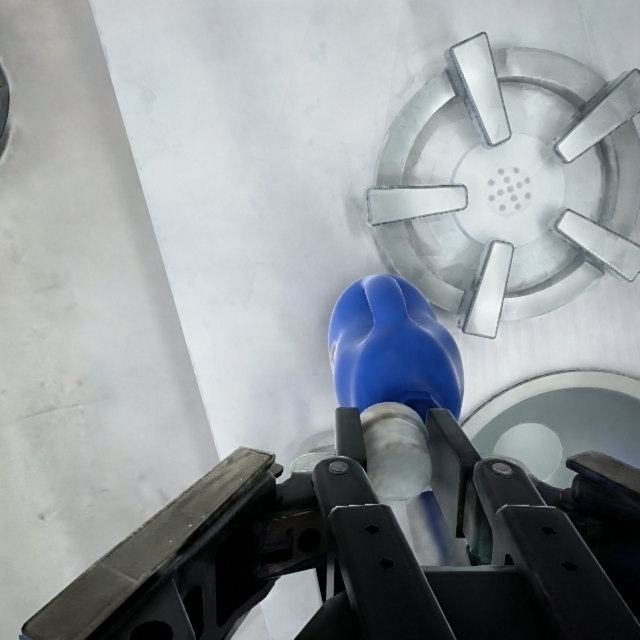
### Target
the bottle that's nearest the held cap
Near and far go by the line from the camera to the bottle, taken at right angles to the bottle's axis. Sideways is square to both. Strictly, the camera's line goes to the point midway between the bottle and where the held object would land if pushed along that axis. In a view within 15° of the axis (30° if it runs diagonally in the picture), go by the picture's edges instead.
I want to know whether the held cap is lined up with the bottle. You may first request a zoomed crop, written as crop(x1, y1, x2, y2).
crop(270, 340, 480, 550)
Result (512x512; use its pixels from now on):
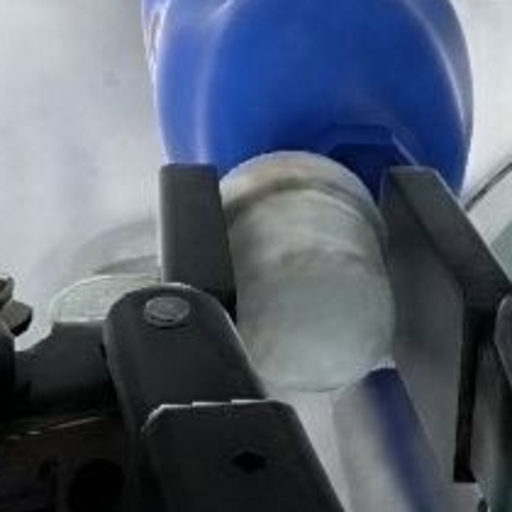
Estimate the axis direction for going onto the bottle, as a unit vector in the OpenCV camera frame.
[0.00, -0.22, 0.98]
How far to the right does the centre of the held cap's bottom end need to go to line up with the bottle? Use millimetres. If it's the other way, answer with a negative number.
11
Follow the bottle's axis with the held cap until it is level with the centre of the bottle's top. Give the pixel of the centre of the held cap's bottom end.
[285, 228]
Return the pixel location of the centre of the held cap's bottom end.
[287, 235]
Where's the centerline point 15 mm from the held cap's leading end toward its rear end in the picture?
[304, 288]
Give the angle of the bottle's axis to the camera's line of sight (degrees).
26 deg
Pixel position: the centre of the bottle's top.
[362, 209]
